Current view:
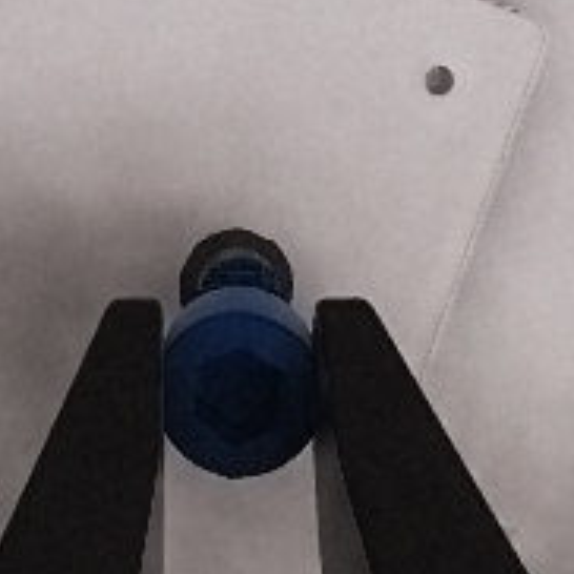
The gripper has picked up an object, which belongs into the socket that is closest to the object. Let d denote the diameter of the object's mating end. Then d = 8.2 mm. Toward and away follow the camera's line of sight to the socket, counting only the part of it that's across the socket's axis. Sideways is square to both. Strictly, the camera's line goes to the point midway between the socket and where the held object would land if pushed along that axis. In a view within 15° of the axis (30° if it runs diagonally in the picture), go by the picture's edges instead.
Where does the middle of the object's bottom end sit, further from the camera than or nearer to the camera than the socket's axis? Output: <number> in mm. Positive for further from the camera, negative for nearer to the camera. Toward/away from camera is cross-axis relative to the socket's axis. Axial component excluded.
-3
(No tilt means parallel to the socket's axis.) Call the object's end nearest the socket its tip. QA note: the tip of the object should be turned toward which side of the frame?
Left
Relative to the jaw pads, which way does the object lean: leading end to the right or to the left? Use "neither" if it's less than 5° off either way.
neither
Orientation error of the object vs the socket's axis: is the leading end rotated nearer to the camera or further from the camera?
Further
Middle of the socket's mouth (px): [236, 286]
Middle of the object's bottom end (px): [241, 297]
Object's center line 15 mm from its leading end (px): [239, 343]
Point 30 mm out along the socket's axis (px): [300, 390]
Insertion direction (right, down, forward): [-0.13, -0.06, 0.99]
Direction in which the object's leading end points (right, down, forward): [0.06, -0.02, 1.00]
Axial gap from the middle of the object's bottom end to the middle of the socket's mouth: 13 mm
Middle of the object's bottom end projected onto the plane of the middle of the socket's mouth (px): [219, 261]
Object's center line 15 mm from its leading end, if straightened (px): [272, 349]
